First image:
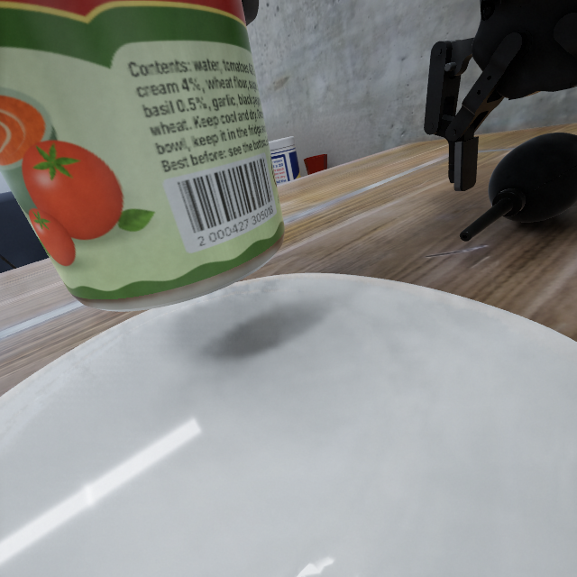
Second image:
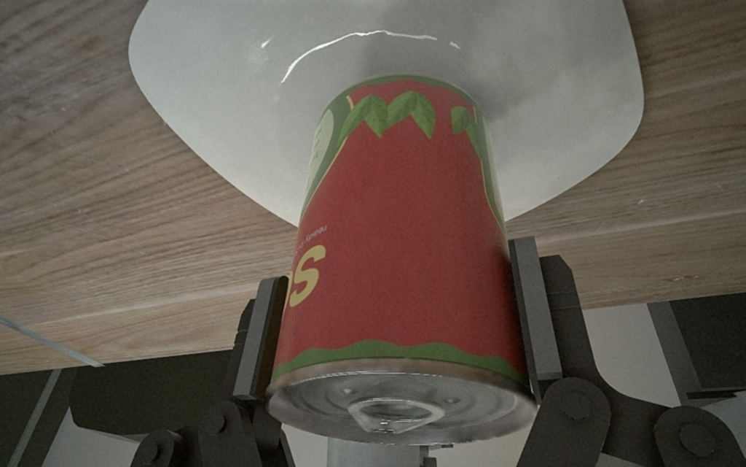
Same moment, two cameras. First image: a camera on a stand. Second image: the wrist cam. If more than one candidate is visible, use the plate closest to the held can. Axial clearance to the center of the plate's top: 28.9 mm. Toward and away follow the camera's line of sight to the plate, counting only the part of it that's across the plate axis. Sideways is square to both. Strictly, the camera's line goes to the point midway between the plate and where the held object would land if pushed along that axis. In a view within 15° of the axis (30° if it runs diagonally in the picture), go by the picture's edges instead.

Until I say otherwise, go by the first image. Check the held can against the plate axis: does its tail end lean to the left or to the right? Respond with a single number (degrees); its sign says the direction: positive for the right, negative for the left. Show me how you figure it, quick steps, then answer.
Leading end at [187, 260]
50 mm back along its center line: [124, 81]
If it were straight, that would be at [121, 83]
The difference has a component of 2.7 px to the right
At about 4.12 px/mm, that's 2.7 / 4.12 = 0.7 mm
Its tail end leans asin(0.7 / 50) = 1° that way, so its leading end points to the left
Final answer: 1
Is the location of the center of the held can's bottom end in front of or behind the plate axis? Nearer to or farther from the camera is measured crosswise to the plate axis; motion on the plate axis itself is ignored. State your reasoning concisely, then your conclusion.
The first image: leading end at [187, 260], plate at [195, 381]
The second image: leading end at [401, 141], plate at [386, 139]
Let g be the gap along the axis, d the offset away from the first image's camera, and s the offset to the right in the first image
s ≈ 11.2 mm
In the first image it looks 36.1 mm out along the axis: 0.81 g + 0.58 d - 0.04 s = 36.1
In the second image it looks 0.5 mm out along the axis: 0.65 g - 0.74 d - 0.17 s = 0.5
Solving: g = 29.1 mm, d = 22.3 mm
Final answer: behind
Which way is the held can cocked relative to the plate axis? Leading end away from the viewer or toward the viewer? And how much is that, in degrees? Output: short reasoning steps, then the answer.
If it were straight, the held can would be seen about 74° from end-on
It's seen about 72° from end-on
Its tail end leans 74 - 72 = 2° toward the viewer, so its leading end points away from the viewer
Final answer: 2° away
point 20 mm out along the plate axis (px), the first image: [171, 325]
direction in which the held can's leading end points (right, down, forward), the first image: [0.18, 0.87, 0.46]
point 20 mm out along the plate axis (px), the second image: [384, 169]
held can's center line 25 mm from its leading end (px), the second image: [401, 190]
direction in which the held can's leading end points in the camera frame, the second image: [0.05, -0.81, 0.59]
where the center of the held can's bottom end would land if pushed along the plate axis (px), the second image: [403, 96]
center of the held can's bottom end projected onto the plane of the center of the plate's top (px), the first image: [214, 332]
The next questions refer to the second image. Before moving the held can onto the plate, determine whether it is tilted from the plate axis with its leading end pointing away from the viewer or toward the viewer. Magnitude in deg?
1° toward
